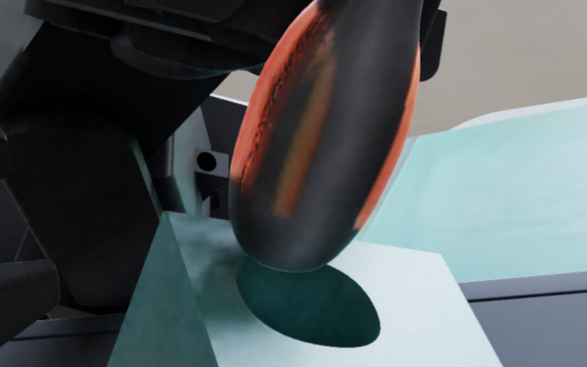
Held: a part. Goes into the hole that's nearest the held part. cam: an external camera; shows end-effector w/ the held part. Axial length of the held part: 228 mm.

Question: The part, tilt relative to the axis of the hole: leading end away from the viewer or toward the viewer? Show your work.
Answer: Leading end at (273, 256)
50 mm back along its center line: (356, 42)
If it were straight, that would be at (357, 52)
The difference has a component of 11.3 px away from the viewer
At about 1.91 px/mm, that's 11.3 / 1.91 = 5.9 mm
Its tail end leans asin(5.9 / 50) = 7° that way, so its leading end points toward the viewer
=> toward
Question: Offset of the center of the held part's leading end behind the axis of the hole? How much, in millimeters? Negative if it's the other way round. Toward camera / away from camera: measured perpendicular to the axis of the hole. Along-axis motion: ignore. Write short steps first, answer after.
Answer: Leading end at (273, 256), hole at (308, 298)
Gap along the axis ≈ 4.6 mm
Pushed straight in, it lands at (266, 273)
Its miss has a component of 7.1 px away from the viewer
Scale that way ≈ 2.42 px/mm
Offset = 7.1 / 2.42 = 2.9 mm
=> 2.9
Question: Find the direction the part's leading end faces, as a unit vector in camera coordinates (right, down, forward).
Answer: [-0.34, 0.86, 0.38]
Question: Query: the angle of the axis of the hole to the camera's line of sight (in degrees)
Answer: 59
